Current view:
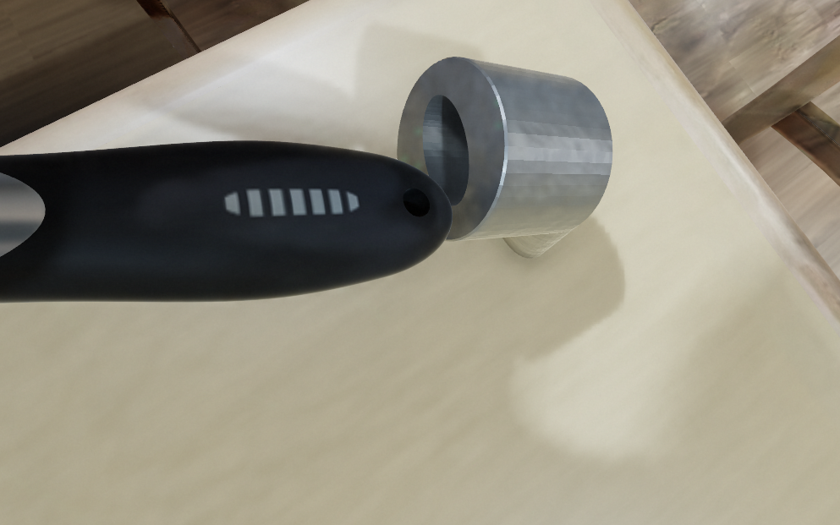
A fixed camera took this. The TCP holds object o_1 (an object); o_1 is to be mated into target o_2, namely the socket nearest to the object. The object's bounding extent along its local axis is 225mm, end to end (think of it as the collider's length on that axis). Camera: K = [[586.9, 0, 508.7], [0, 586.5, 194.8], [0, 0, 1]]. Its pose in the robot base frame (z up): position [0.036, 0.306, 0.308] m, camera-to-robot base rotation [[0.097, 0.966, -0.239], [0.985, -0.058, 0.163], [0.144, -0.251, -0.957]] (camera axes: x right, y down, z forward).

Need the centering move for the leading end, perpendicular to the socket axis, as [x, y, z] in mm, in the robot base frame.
[-15.6, -2.0, -0.1]
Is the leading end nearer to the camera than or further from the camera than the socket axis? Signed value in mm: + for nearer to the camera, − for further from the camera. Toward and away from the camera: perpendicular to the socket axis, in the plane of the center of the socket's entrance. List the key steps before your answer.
Leading end at [448, 210], socket at [444, 149]
Gap along the axis ≈ 2.6 mm
Pushed straight in, it lands at [457, 210]
Its miss has a component of 13.0 px nearer to the camera
Scale that way ≈ 2.46 px/mm
Offset = 13.0 / 2.46 = 5.3 mm
Answer: +5.3
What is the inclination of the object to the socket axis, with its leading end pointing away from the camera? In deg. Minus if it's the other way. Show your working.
If it were straight, the object would be seen about 54° from end-on
It's seen about 52° from end-on
Its tail end leans 54 - 52 = 2° nearer to the camera, so its leading end points further from the camera
Answer: +2
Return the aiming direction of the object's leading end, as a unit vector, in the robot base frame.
[-0.11, 0.82, -0.56]
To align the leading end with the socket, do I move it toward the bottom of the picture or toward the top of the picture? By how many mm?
14.8 mm up
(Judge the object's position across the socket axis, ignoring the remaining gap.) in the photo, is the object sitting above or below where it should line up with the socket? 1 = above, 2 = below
2
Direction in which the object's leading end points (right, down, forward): [0.72, -0.01, 0.70]
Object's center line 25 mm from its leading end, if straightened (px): [351, 214]
